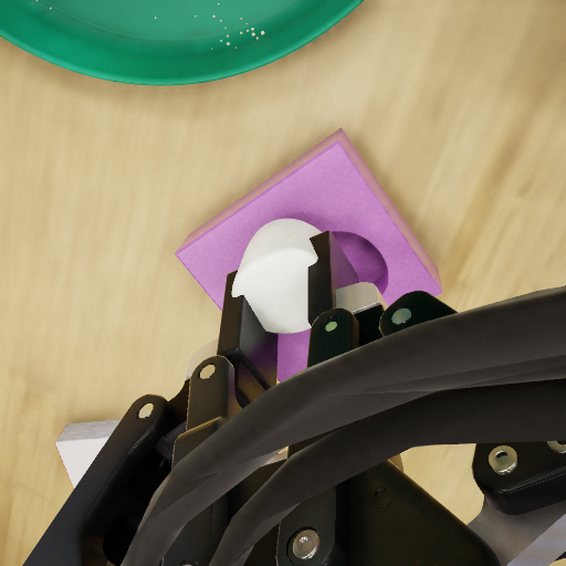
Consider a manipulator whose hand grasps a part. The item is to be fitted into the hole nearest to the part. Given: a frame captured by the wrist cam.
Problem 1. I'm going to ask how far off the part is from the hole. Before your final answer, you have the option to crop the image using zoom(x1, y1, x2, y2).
zoom(170, 50, 480, 360)
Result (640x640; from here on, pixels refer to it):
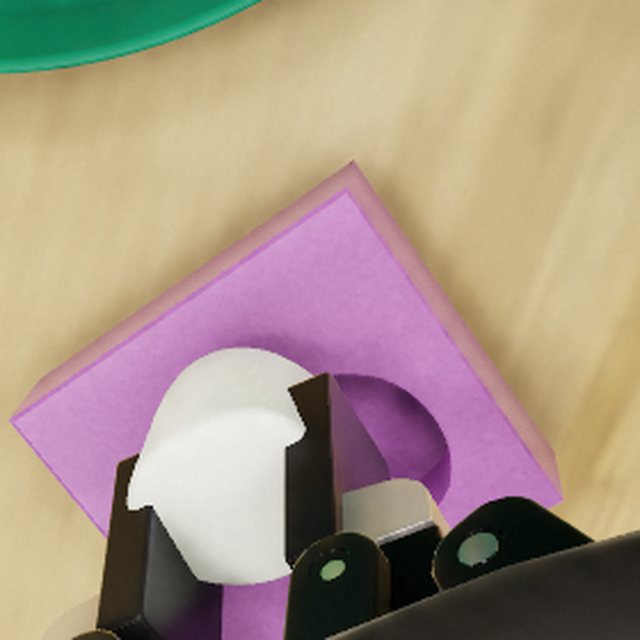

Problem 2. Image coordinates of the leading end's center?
[257, 423]

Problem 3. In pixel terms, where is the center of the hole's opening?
[354, 458]

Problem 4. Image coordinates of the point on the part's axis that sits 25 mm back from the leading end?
[235, 491]

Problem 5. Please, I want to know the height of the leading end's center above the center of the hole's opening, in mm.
6 mm

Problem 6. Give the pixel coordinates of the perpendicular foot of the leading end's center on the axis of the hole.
[352, 473]

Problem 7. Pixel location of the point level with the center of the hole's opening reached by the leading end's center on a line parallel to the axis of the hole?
[261, 409]

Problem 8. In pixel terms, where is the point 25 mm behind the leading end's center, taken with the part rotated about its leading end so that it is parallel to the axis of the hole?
[236, 490]

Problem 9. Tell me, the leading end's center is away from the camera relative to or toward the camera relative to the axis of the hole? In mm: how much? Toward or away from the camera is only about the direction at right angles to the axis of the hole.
toward, 5 mm

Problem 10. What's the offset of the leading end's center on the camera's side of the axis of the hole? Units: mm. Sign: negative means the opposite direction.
5

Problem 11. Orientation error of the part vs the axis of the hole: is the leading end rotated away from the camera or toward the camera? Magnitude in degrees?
toward, 1 deg
